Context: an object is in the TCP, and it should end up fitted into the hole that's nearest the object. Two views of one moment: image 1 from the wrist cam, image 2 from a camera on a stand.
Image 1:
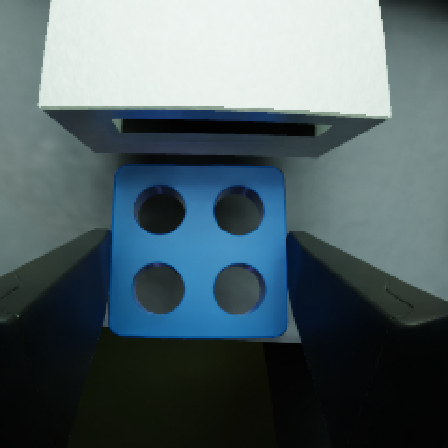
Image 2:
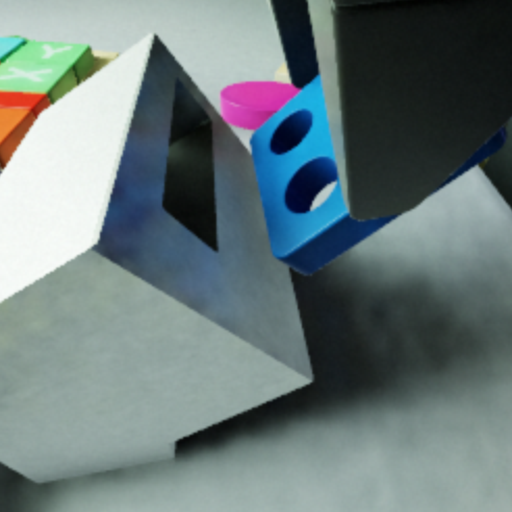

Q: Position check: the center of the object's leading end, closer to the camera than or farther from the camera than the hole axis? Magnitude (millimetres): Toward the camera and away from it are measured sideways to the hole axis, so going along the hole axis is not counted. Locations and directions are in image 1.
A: farther, 17.3 mm
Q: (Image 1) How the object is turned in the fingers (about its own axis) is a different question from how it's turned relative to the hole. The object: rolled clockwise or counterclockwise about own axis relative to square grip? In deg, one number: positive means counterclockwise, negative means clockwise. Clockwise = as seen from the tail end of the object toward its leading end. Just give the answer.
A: 0
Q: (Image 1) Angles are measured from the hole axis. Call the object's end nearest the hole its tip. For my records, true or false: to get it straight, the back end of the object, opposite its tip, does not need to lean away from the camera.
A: False
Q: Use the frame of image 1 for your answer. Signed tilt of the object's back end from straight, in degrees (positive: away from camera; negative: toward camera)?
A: -10°
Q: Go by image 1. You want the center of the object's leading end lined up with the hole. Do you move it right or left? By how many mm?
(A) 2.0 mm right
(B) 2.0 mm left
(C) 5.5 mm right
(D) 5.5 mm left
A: C
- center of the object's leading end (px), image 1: (199, 169)
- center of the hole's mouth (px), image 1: (222, 127)
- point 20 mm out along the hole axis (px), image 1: (221, 214)
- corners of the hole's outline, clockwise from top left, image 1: (110, 119), (333, 125), (316, 137), (120, 132)
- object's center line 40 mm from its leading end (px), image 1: (198, 321)
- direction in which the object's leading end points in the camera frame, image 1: [0.01, -0.97, 0.24]
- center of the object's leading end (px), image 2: (270, 198)
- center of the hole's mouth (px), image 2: (193, 150)
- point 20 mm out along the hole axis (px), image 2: (274, 100)
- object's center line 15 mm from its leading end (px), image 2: (321, 158)
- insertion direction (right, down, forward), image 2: [-0.87, 0.46, 0.20]
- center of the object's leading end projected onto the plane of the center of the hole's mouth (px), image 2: (243, 213)
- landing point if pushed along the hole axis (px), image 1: (199, 141)
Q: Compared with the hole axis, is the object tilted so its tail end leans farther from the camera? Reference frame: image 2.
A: no
